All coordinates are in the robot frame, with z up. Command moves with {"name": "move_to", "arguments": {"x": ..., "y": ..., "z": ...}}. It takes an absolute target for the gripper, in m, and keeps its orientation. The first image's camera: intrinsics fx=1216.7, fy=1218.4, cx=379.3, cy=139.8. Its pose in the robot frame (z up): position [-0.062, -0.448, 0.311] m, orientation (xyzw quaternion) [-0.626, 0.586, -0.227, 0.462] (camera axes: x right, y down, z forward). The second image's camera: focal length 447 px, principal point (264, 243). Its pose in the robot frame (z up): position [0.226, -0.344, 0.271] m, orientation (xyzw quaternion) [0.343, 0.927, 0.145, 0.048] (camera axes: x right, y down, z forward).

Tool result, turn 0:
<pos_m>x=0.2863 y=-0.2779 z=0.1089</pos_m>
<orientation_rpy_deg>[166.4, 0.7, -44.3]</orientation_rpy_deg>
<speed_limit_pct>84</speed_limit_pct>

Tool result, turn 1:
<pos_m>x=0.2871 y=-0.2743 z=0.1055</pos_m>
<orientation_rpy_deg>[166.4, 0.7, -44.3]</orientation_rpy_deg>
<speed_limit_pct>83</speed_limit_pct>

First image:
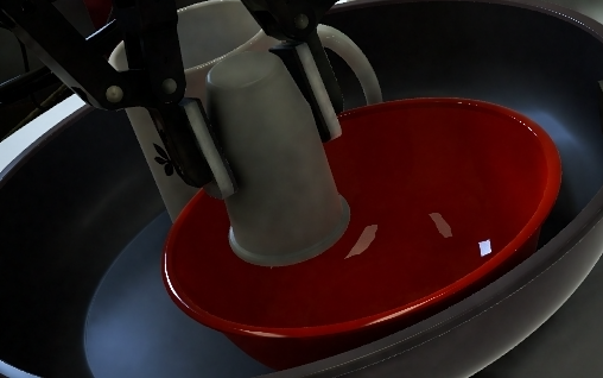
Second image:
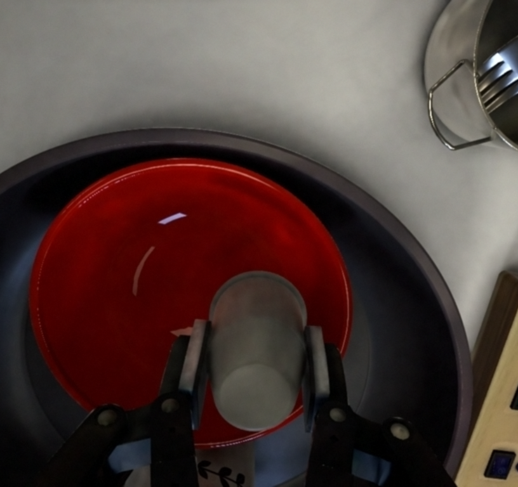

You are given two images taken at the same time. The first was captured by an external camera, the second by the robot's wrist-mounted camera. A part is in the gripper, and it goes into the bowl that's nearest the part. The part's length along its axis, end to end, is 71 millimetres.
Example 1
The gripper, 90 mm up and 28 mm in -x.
{"name": "move_to", "arguments": {"x": 0.2591, "y": -0.2743, "z": 0.1955}}
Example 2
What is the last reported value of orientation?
[166.4, 0.7, -44.3]
